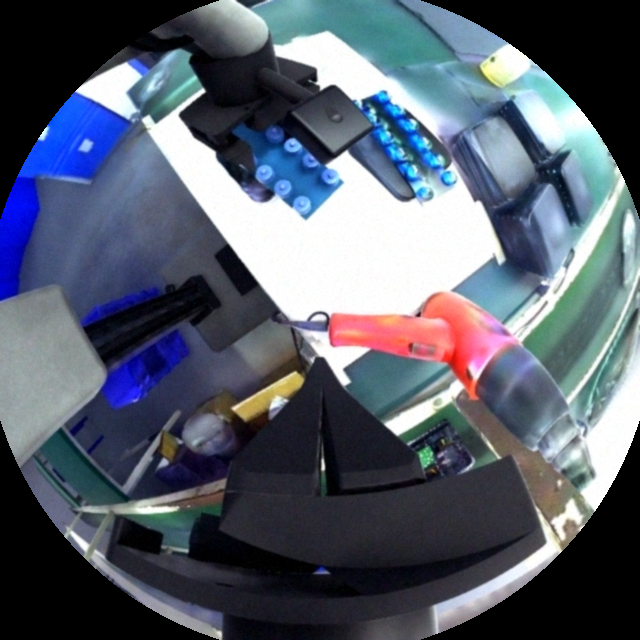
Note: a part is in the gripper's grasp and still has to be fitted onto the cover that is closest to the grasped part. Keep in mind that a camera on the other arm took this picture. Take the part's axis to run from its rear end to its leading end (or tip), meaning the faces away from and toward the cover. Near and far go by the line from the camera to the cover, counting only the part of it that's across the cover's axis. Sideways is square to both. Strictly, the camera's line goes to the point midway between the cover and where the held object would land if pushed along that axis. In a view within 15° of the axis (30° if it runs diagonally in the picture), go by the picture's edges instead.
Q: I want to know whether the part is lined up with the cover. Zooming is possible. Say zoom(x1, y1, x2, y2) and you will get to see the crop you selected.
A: zoom(110, 80, 370, 340)
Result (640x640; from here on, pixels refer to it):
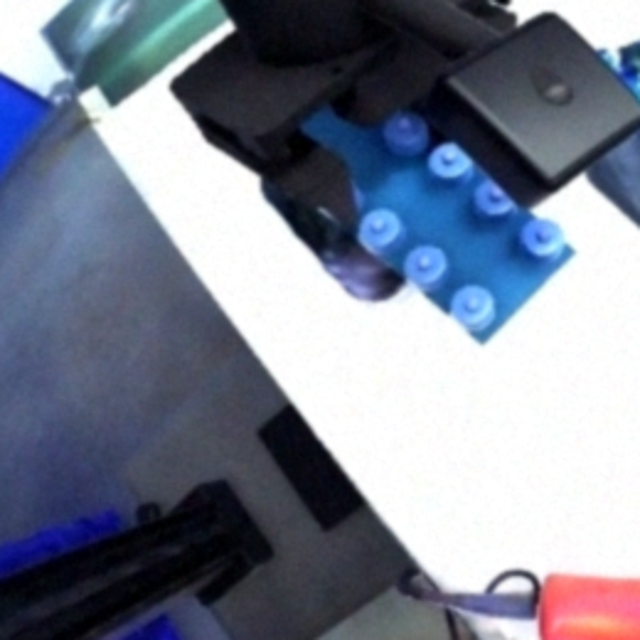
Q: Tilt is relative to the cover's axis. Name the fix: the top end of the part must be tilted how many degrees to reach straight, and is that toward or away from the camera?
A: 2 degrees away from the camera
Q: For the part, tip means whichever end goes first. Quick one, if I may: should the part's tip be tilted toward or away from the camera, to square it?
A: Toward
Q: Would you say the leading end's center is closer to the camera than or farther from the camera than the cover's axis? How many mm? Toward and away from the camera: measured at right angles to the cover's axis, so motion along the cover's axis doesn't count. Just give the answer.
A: closer, 21 mm
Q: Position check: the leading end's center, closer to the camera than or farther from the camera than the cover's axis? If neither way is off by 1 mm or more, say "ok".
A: closer
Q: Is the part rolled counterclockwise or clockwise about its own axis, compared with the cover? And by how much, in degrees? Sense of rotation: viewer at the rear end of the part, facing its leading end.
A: counterclockwise, 8 degrees
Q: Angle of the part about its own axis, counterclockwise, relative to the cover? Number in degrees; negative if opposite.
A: +8
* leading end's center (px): (399, 190)
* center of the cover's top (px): (391, 170)
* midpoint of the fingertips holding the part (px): (394, 182)
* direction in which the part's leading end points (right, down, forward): [-0.03, -0.32, 0.95]
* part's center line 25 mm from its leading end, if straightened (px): (389, 169)
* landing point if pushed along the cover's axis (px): (404, 202)
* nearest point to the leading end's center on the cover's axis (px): (385, 157)
